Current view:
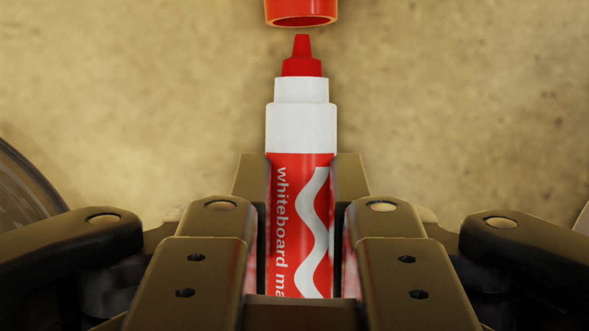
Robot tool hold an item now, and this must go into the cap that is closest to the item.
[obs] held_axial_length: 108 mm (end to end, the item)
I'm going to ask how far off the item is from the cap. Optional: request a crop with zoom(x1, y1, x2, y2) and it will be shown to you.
zoom(200, 0, 390, 190)
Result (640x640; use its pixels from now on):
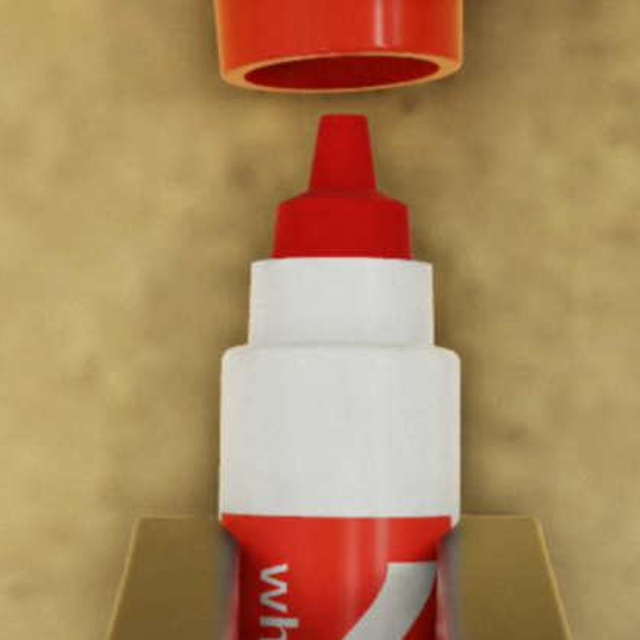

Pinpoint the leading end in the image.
(343, 117)

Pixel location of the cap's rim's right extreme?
(440, 68)

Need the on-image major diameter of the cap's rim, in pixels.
197 px

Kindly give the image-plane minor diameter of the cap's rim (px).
33 px

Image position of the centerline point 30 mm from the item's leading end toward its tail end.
(338, 556)

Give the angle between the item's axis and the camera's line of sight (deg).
82°

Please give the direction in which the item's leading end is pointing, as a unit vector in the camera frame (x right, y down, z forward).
[0.01, -1.00, -0.05]

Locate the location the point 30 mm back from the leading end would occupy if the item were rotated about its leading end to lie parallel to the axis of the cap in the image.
(363, 556)

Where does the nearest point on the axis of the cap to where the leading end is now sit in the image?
(343, 116)

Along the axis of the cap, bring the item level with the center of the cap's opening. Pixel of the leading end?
(341, 74)

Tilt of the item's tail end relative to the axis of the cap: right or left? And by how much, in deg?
left, 3°

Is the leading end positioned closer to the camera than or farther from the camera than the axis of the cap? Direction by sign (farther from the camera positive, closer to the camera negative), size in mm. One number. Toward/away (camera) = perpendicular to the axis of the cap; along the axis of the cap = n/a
1
